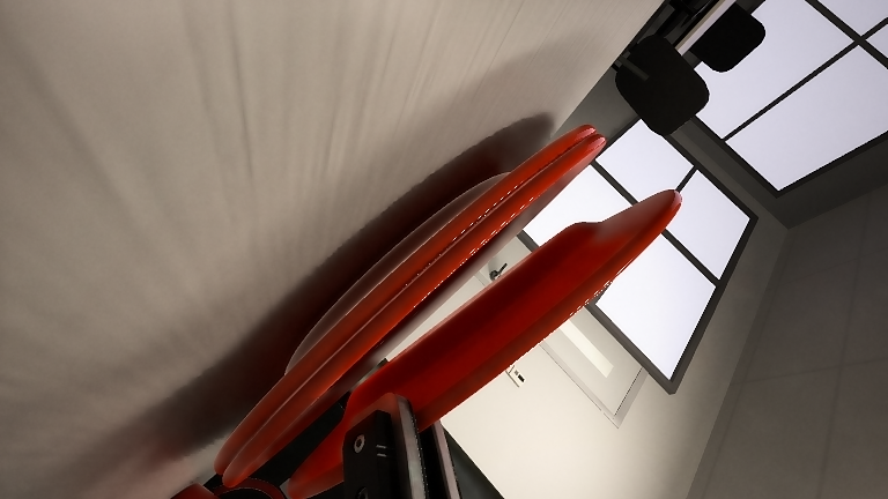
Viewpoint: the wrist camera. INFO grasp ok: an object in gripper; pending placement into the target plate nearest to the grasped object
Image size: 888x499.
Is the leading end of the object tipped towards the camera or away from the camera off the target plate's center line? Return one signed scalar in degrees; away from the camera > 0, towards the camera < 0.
+0.2
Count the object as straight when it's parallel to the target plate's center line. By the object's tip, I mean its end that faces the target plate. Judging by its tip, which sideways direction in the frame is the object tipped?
Right
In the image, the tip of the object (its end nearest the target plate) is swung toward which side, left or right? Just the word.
right
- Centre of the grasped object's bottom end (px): (463,305)
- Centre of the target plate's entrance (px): (435,306)
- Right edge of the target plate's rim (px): (580,171)
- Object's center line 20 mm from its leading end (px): (483,331)
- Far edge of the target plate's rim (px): (440,306)
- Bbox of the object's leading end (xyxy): [348, 220, 575, 394]
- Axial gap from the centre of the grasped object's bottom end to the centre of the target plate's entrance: 11.6 mm
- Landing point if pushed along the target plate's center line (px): (451,291)
